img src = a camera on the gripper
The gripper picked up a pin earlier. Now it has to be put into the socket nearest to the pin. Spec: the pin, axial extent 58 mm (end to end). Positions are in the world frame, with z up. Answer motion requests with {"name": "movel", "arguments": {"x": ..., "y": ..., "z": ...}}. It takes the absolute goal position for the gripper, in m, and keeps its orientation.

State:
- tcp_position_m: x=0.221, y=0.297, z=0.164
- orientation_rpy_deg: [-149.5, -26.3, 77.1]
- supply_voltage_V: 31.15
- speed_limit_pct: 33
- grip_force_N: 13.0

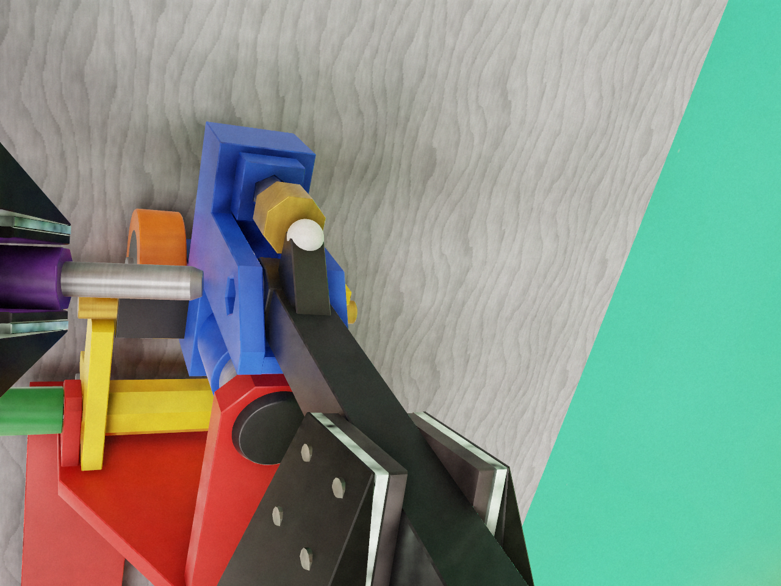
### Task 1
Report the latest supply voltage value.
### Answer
31.15 V
